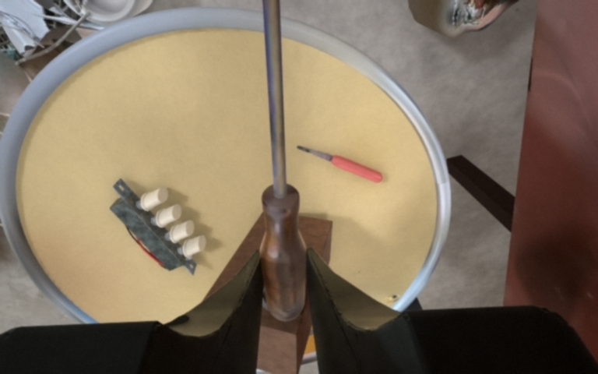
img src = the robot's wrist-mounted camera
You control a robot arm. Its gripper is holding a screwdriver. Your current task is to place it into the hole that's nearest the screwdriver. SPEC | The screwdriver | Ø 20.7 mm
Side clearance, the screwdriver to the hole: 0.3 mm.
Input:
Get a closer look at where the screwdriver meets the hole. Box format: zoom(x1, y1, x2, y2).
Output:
zoom(150, 134, 390, 374)
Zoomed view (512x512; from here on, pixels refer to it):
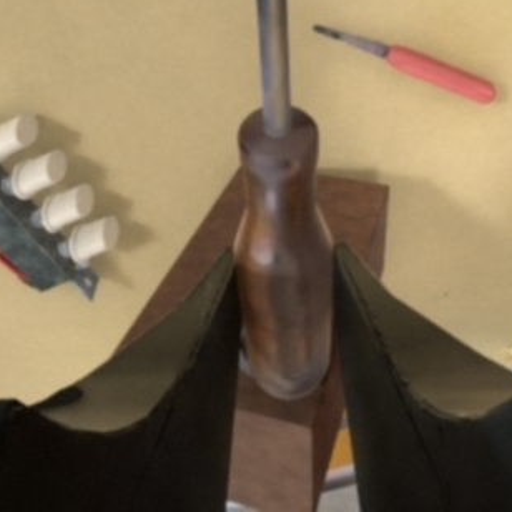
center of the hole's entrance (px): (279, 342)
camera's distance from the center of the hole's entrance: 19.4 cm
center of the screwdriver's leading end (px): (289, 367)
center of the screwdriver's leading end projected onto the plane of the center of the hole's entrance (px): (289, 380)
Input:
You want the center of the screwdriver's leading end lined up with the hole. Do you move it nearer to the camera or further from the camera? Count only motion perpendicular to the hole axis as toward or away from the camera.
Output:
further
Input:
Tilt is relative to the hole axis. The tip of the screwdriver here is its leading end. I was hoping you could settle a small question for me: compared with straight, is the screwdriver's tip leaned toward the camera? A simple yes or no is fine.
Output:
No
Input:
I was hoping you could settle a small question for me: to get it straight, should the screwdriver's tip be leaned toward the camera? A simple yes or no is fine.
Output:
Yes
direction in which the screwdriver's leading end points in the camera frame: [-0.01, 0.75, 0.66]
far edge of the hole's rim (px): (278, 312)
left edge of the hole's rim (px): (240, 344)
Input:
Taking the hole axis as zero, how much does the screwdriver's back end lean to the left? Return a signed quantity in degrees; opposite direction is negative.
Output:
1
